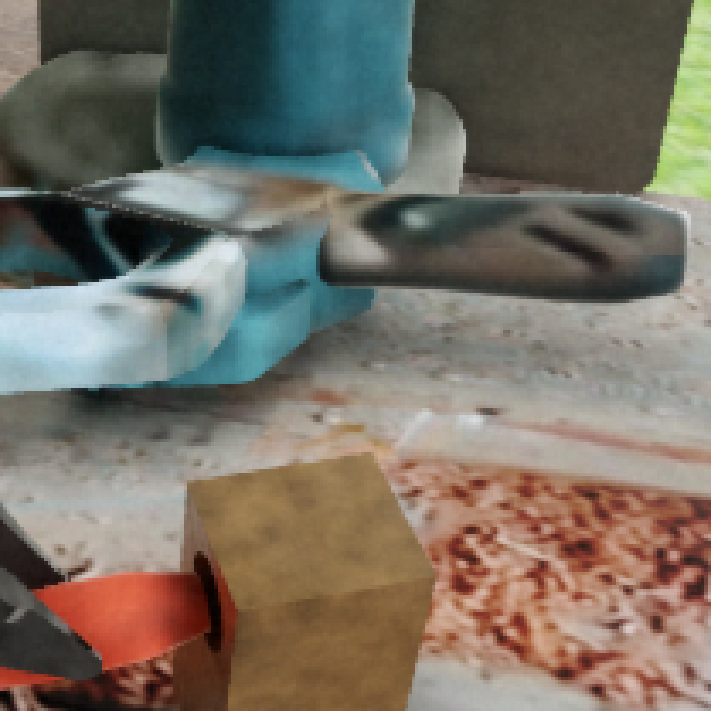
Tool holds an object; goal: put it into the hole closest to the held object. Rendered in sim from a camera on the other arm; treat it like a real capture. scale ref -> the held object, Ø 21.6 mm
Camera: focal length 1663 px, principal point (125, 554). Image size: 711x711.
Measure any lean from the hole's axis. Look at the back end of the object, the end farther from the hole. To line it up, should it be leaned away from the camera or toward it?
Toward it

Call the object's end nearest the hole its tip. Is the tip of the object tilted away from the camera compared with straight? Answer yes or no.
no
